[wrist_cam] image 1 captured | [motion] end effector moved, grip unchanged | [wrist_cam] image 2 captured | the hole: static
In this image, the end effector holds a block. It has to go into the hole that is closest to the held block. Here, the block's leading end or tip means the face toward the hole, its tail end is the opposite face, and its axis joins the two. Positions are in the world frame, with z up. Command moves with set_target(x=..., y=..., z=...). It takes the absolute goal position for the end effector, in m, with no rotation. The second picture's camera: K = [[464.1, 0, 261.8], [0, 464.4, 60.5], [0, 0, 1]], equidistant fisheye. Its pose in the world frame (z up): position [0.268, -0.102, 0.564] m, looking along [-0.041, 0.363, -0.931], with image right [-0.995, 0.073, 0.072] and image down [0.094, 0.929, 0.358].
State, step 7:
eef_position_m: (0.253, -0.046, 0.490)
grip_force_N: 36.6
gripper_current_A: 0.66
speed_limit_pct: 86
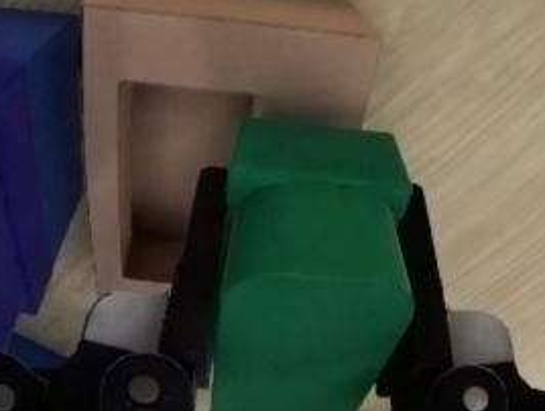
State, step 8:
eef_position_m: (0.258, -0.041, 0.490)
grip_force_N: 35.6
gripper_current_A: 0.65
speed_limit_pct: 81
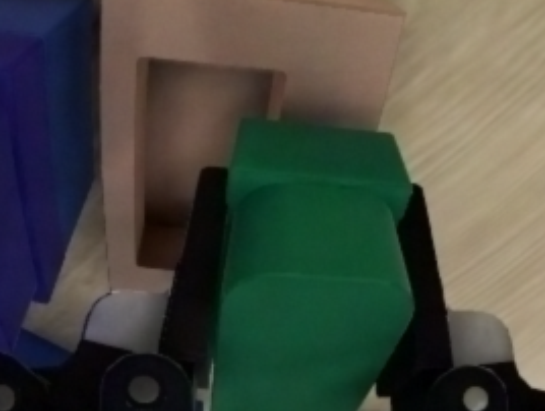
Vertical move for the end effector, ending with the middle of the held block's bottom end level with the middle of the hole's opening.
set_target(x=0.258, y=-0.041, z=0.476)

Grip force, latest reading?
35.6 N

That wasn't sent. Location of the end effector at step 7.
(0.253, -0.046, 0.490)
